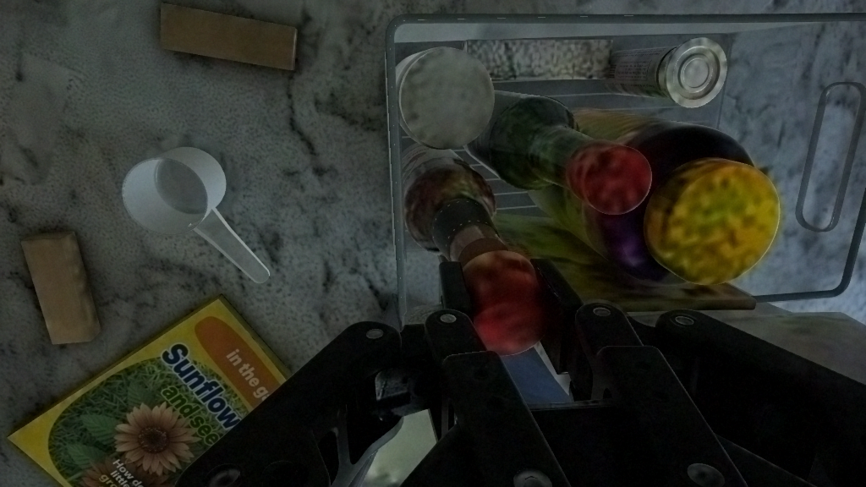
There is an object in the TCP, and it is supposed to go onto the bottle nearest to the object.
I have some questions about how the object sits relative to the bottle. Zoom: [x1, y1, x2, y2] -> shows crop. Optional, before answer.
[400, 200, 560, 360]
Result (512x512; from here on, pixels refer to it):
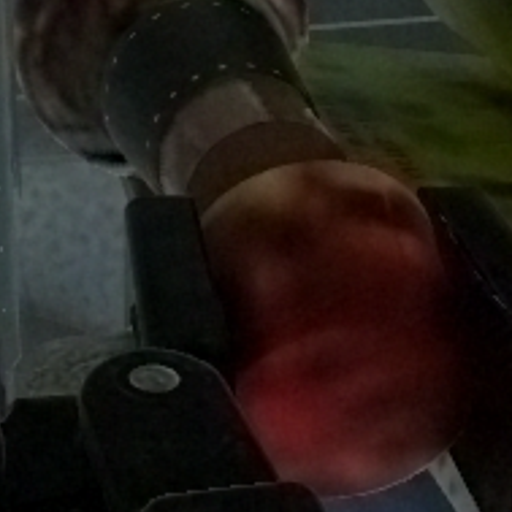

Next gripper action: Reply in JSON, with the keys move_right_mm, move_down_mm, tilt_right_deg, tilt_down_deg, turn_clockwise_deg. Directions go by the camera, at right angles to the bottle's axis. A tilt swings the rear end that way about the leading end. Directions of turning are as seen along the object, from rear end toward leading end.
{"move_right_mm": 2.4, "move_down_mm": 4.1, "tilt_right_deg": 3, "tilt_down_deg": -20, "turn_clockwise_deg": 0}

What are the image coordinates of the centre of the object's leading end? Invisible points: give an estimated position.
(307, 257)

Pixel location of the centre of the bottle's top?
(272, 206)

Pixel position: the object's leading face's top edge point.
(320, 159)

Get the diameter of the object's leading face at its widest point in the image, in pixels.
254

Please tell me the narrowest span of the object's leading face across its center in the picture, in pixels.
183

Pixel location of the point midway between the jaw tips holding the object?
(294, 269)

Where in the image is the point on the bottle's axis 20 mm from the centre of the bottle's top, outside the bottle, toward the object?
(316, 274)

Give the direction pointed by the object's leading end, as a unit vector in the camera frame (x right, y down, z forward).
[-0.07, -0.62, 0.78]

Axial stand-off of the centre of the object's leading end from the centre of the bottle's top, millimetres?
25.0 mm

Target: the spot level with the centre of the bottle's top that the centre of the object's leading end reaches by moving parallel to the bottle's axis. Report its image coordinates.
(252, 174)
